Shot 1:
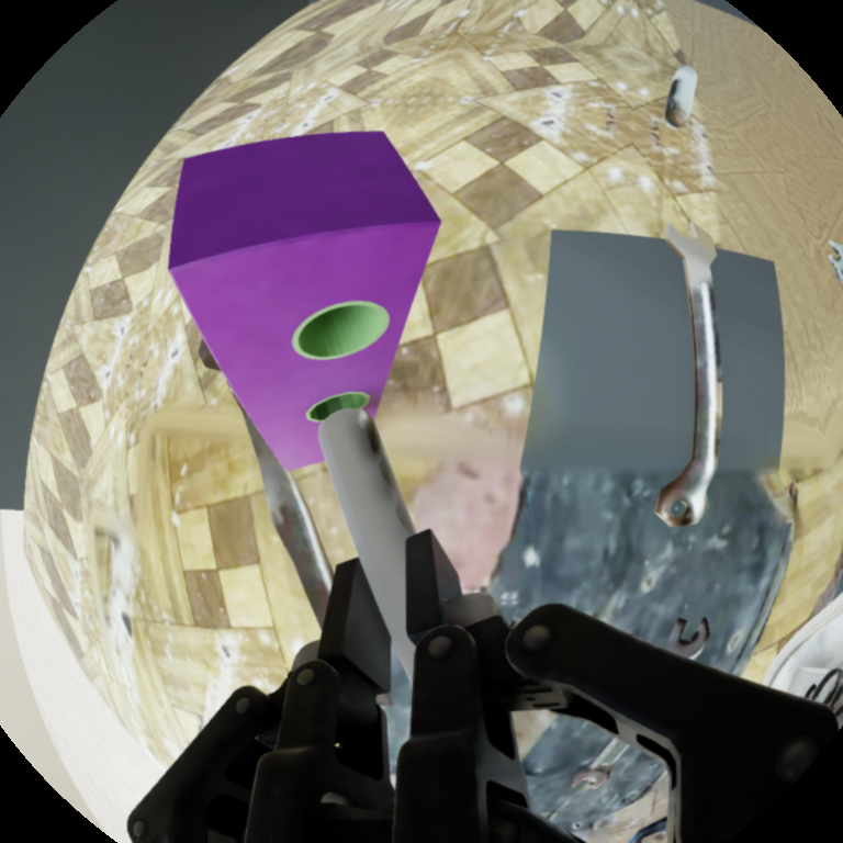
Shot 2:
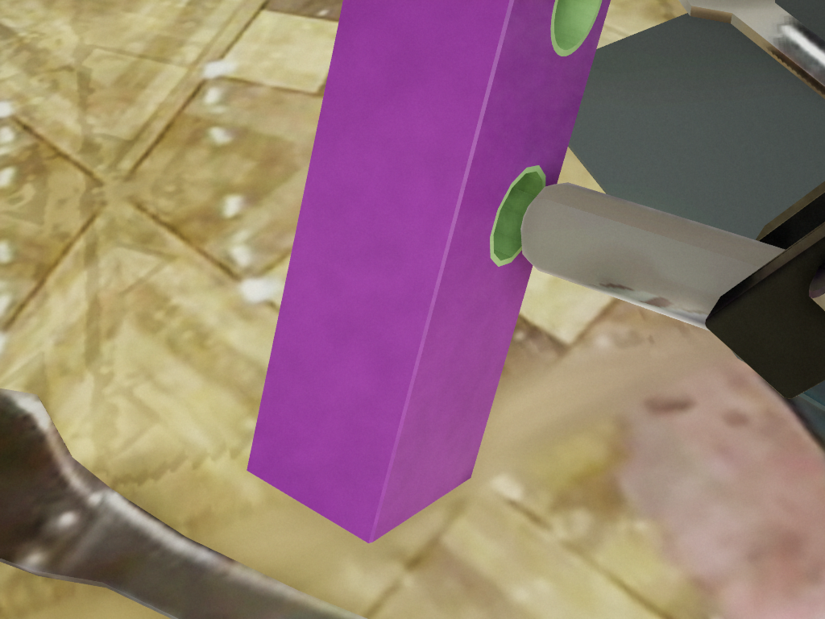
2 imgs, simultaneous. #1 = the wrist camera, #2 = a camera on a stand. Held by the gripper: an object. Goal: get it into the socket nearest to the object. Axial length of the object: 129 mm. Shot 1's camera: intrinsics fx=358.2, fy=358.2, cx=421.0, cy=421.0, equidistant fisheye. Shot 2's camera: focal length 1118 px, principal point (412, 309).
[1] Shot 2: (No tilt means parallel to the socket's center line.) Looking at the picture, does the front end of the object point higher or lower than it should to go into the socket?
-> lower
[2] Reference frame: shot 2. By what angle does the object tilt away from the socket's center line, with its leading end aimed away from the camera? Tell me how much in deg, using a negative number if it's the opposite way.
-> 0
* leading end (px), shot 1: (340, 413)
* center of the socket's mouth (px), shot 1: (338, 407)
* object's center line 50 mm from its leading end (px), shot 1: (391, 556)
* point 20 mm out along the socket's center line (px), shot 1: (355, 462)
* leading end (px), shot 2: (528, 217)
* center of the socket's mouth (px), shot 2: (518, 216)
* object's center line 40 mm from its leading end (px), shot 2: (702, 277)
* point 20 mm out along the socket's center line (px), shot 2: (599, 249)
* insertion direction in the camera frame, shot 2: [-0.81, -0.38, 0.44]
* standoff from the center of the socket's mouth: 2.3 mm
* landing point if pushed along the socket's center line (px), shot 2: (519, 214)
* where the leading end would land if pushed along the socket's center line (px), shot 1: (339, 407)
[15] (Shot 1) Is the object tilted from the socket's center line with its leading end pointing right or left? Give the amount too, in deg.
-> left, 1°
